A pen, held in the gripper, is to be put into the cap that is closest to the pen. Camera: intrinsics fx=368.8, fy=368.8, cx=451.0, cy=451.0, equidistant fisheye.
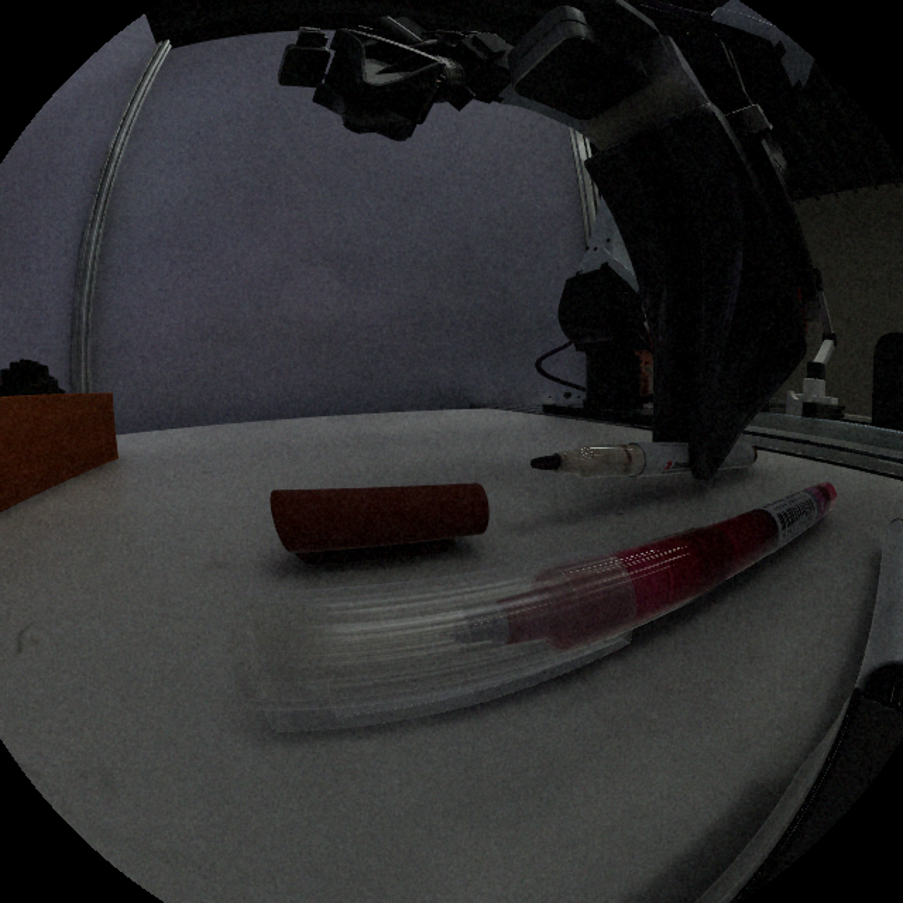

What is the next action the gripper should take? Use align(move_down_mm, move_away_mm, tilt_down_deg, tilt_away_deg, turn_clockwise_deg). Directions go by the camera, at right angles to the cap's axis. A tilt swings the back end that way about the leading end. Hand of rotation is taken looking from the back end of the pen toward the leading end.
align(8.8, 1.2, -1, -8, 0)

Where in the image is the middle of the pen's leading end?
(531, 463)

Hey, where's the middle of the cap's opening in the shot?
(479, 508)

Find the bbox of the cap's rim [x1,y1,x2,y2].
[472, 486, 488, 530]

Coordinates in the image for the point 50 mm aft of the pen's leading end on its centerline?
(658, 458)

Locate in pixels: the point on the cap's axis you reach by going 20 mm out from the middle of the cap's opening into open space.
(559, 499)

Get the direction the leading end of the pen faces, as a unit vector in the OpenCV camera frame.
[-0.91, 0.01, -0.41]

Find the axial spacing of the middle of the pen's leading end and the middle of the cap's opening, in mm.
12.4 mm

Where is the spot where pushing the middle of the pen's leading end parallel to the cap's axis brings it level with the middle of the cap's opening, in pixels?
(478, 466)

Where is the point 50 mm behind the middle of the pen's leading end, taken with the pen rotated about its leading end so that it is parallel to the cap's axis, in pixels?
(675, 454)

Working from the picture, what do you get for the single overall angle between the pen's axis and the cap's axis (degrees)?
8°
